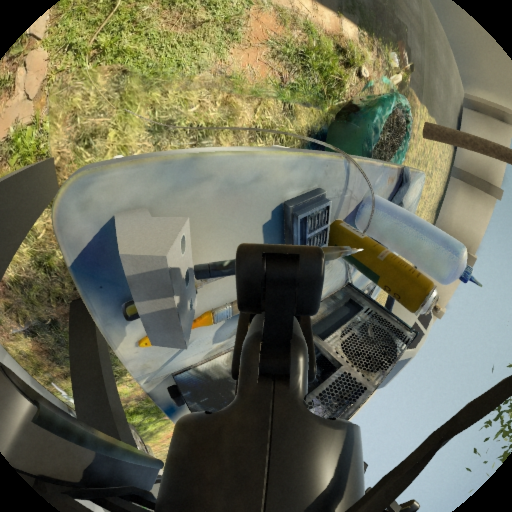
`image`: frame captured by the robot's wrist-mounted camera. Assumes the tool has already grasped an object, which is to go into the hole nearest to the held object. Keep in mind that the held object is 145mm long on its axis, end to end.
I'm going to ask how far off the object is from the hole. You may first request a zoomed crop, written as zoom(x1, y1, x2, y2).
zoom(150, 190, 250, 290)
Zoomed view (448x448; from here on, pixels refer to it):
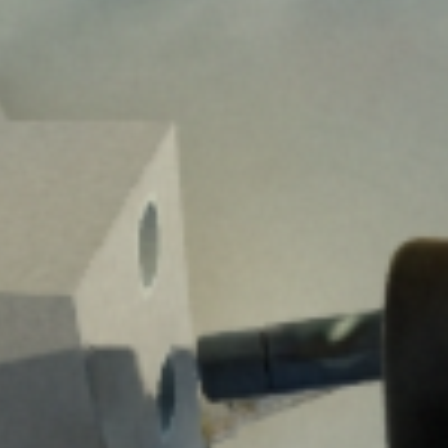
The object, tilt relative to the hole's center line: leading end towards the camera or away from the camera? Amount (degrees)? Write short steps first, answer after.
If it were straight, the object would be seen about 79° from end-on
It's seen about 83° from end-on
Its tail end leans 83 - 79 = 4° away from the camera, so its leading end points towards the camera
=> Towards, 4 deg
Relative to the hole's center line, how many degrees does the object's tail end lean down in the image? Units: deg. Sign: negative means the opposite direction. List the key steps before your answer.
Leading end at (199, 370)
30 mm back along its center line: (376, 345)
If it were straight, that would be at (378, 377)
The difference has a component of 32.3 px up in the image
At about 6.03 px/mm, that's 32.3 / 6.03 = 5.4 mm
Its tail end leans asin(5.4 / 30) = 10° that way, so its leading end points down in the image
=> -10
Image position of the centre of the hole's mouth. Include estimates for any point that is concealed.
(167, 394)
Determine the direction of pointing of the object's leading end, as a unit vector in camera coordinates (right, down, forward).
[-0.98, 0.13, -0.17]
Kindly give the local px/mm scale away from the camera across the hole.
1.3
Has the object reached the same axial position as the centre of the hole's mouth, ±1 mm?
No
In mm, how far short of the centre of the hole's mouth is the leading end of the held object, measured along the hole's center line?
5.9 mm
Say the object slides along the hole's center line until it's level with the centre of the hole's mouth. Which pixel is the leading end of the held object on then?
(164, 368)
